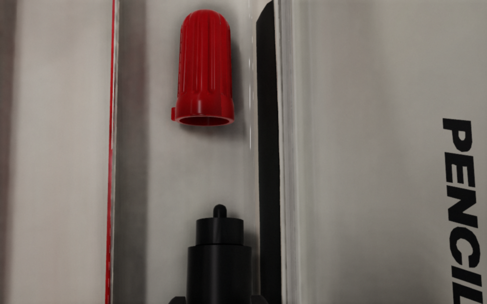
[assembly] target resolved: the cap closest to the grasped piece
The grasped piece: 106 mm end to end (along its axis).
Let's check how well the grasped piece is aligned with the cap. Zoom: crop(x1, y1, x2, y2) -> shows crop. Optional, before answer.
crop(80, 14, 370, 304)
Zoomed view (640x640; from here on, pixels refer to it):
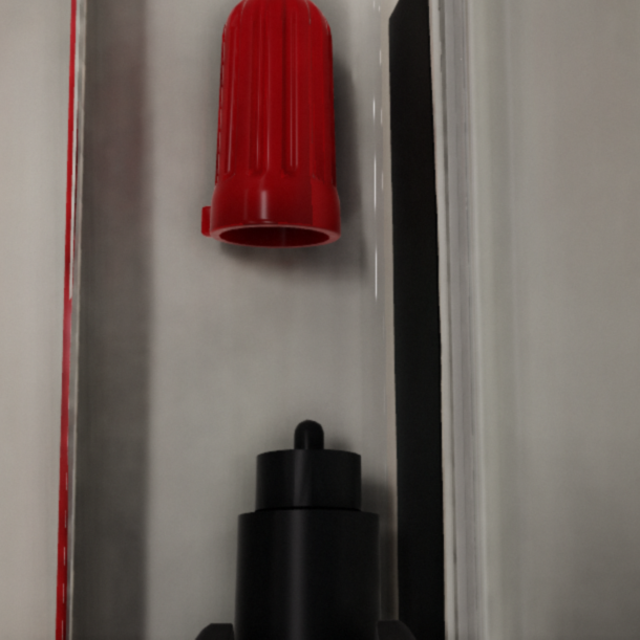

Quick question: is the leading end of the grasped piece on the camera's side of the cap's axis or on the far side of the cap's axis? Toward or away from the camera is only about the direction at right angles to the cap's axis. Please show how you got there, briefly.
Leading end at [309, 419], cap at [274, 237]
Gap along the axis ≈ 24.9 mm
Pushed straight in, it lands at [310, 234]
Its miss has a component of 3.1 px towards the camera
Scale that way ≈ 1.34 px/mm
Offset = 3.1 / 1.34 = 2.3 mm
Answer: camera's side

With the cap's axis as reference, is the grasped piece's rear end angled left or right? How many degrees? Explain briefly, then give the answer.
Leading end at [309, 419]
20 mm back along its center line: [307, 577]
If it were straight, that would be at [308, 574]
The difference has a component of 1.2 px left
At about 7.84 px/mm, that's 1.2 / 7.84 = 0.2 mm
Its rear end leans asin(0.2 / 20) = 1° that way, so its leading end points right
Answer: left, 1°

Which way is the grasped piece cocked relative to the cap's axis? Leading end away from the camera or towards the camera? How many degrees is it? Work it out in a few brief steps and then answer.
If it were straight, the grasped piece would be seen about 91° from end-on
It's seen about 79° from end-on
Its rear end leans 91 - 79 = 12° towards the camera, so its leading end points away from the camera
Answer: away, 12°

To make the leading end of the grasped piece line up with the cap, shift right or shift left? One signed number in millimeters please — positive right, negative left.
-4.8

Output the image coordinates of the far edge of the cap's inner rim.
[275, 246]

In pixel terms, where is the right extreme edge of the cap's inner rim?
[330, 237]

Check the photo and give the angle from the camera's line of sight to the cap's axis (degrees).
80°

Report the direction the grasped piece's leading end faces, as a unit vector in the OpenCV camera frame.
[-0.01, -0.95, 0.31]

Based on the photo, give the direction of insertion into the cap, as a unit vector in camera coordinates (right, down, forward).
[0.00, -0.99, 0.11]

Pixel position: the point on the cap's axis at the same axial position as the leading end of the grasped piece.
[273, 419]
